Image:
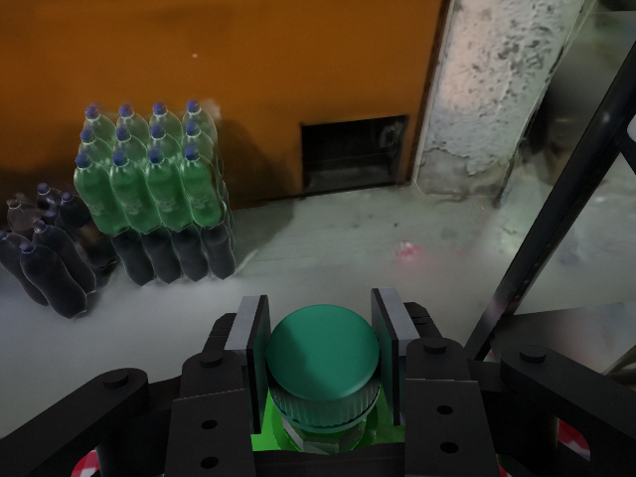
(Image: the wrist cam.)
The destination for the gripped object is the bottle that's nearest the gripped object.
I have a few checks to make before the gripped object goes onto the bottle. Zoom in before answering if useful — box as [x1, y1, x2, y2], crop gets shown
[190, 287, 380, 477]
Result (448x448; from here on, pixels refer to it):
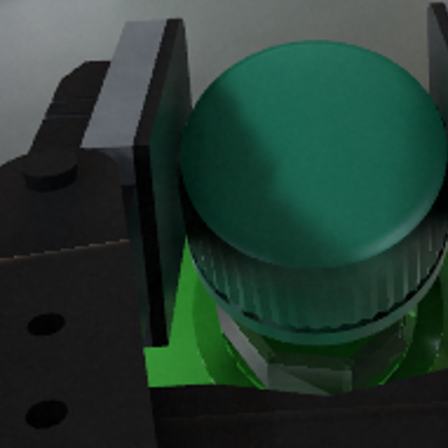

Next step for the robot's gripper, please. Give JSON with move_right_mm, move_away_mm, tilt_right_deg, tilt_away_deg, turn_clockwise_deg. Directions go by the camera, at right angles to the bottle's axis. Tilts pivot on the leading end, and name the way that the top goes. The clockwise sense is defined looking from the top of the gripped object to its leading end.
{"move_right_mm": 0.2, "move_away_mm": -3.7, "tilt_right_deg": 2, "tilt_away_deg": -9, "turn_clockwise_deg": 0}

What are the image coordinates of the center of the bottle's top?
[318, 264]

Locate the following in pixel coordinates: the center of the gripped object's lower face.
[317, 219]

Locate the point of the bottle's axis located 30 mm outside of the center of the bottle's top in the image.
[320, 163]

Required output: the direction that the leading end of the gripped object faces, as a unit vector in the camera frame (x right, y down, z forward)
[0.04, 0.71, 0.70]

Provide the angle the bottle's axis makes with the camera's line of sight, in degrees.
19

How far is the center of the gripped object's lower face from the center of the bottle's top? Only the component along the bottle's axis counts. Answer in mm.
5 mm

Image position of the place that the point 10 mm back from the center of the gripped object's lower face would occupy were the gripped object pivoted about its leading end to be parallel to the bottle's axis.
[318, 186]

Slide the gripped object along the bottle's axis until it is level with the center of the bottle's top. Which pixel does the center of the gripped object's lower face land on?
[317, 235]

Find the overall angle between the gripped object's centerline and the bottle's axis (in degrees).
9

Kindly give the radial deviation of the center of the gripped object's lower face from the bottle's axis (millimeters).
4
